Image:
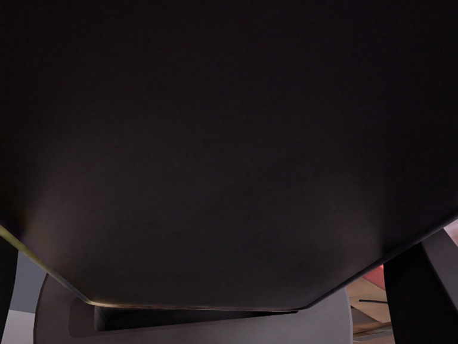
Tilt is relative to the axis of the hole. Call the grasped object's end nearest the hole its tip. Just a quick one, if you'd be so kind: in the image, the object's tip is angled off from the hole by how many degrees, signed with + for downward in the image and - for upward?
-6°
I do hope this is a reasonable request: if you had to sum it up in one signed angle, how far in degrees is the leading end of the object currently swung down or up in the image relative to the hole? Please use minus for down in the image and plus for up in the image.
+6°
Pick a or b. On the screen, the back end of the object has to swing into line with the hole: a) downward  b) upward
b
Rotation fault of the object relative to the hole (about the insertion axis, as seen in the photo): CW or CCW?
CW
